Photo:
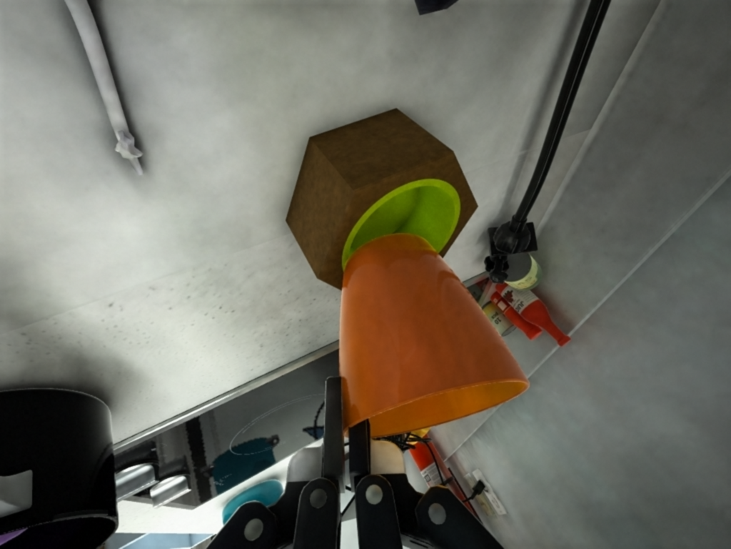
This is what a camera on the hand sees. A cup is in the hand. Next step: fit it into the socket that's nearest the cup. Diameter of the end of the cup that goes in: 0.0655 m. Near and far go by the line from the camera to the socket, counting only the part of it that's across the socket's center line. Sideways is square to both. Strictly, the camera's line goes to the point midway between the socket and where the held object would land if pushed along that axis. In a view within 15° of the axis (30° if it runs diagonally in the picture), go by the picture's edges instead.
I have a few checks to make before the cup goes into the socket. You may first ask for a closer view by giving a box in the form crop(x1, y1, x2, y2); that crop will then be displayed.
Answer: crop(230, 80, 630, 480)
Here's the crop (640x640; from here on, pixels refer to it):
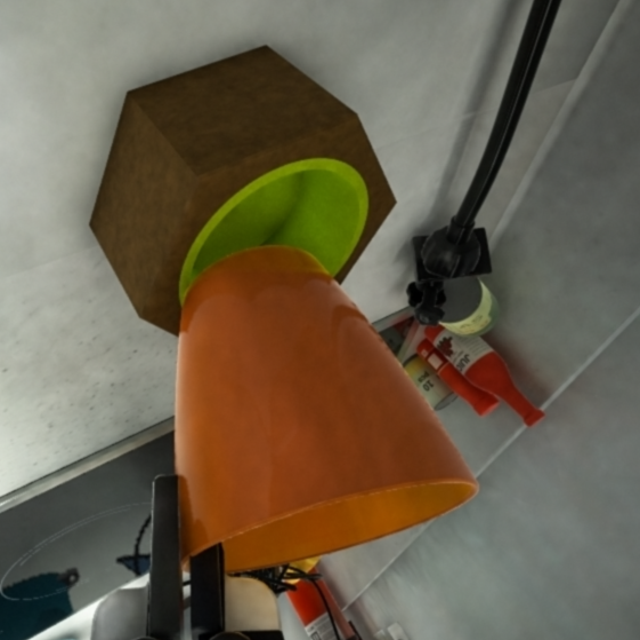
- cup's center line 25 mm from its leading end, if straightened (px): (292, 344)
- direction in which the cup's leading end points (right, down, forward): [-0.21, -0.81, 0.55]
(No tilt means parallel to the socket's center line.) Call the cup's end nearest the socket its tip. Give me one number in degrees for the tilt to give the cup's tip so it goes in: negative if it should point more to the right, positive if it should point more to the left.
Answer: +16°
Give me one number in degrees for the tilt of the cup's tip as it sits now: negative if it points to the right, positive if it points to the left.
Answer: -16°
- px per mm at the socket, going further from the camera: 1.6
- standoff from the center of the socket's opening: 7.3 mm
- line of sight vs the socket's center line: 55°
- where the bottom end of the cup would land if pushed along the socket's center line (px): (242, 278)
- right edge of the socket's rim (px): (357, 193)
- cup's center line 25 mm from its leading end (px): (272, 354)
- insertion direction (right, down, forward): [-0.46, -0.68, 0.56]
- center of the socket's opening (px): (277, 257)
